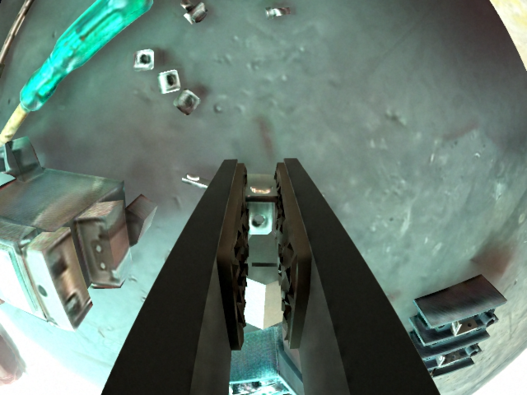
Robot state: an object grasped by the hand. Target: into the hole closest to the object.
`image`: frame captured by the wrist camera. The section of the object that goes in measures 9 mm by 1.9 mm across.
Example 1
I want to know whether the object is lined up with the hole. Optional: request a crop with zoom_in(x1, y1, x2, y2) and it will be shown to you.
zoom_in(160, 160, 300, 300)
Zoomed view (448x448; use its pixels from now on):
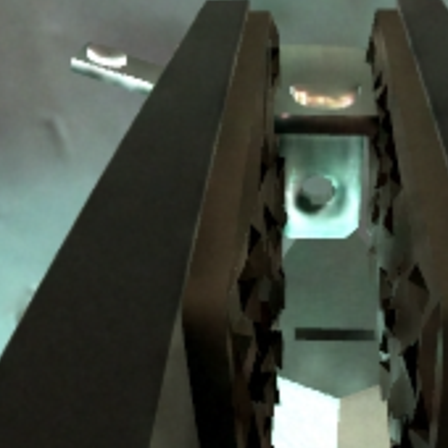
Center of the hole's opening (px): (335, 334)
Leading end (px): (316, 232)
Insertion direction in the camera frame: [-0.04, 0.94, 0.35]
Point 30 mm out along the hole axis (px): (347, 96)
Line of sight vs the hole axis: 55°
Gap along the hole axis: 14.0 mm
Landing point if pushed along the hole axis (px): (312, 335)
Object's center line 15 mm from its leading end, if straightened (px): (321, 105)
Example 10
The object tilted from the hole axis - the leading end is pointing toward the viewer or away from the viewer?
Away
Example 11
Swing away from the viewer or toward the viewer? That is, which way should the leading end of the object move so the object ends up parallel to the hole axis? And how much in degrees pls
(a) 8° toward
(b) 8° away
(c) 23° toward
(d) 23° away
a
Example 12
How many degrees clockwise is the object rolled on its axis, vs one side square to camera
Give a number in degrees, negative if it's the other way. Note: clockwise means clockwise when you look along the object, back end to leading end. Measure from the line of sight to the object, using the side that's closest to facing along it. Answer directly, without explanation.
-2
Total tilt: 8°
